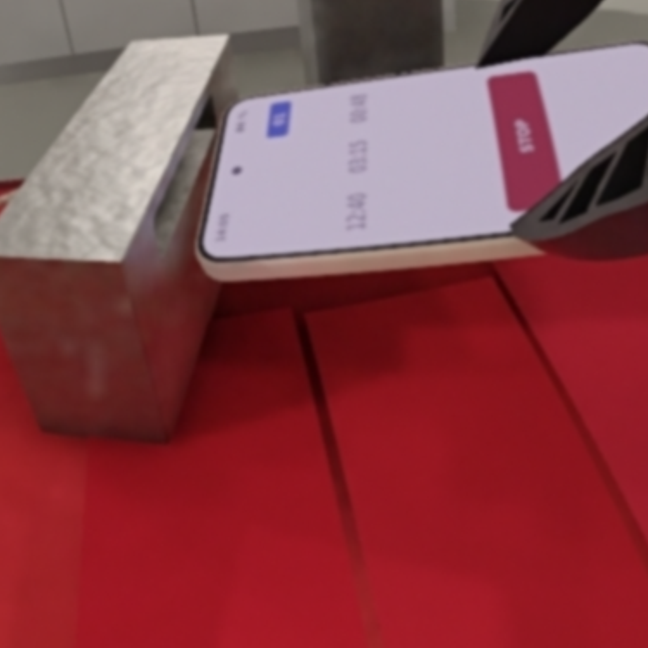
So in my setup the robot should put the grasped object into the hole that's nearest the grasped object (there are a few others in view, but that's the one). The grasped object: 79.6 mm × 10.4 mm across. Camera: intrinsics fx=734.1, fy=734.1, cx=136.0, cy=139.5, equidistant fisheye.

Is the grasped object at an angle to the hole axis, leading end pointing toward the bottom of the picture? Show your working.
Leading end at x=212, y=183
50 mm back along its center line: x=352, y=168
If it were straight, that would be at x=354, y=182
The difference has a component of 14.0 px toward the top of the picture
At about 2.99 px/mm, that's 14.0 / 2.99 = 4.7 mm
Its back end leans asin(4.7 / 50) = 5° that way, so its leading end points toward the bottom of the picture
Final answer: yes

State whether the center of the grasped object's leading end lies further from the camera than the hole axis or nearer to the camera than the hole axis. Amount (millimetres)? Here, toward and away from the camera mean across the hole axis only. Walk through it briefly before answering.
Leading end at x=212, y=183, hole at x=189, y=166
Gap along the axis ≈ 4.1 mm
Pushed straight in, it lands at x=201, y=184
Its miss has a component of 11.1 px further from the camera
Scale that way ≈ 0.76 px/mm
Offset = 11.1 / 0.76 = 14.6 mm
Final answer: further, 14.6 mm

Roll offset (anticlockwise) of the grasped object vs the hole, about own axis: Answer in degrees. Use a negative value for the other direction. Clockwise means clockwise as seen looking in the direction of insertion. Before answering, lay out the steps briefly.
Across its leading end, its midline runs from x=195, y=263 to x=225, y=116
Matched to the hole, that would run from x=186, y=242 to x=232, y=136
So it's rolled about 16° anticlockwise
Final answer: 16

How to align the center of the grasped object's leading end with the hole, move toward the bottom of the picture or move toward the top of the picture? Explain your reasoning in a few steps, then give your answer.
Leading end at x=212, y=183, hole at x=189, y=166
Gap along the axis ≈ 4.1 mm
Pushed straight in, it lands at x=201, y=184
Its miss has a component of 18.0 px toward the bottom of the picture
Scale that way ≈ 2.91 px/mm
Offset = 18.0 / 2.91 = 6.2 mm
Final answer: up

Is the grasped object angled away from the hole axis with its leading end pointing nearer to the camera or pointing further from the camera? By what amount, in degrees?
further, 6 degrees

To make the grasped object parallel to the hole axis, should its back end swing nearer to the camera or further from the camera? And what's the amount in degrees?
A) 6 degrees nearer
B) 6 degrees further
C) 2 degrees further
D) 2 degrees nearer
B

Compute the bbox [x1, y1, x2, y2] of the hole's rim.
[152, 90, 217, 262]

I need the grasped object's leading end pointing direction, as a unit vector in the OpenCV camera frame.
[-0.90, 0.12, 0.42]

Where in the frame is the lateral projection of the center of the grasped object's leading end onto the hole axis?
x=201, y=166
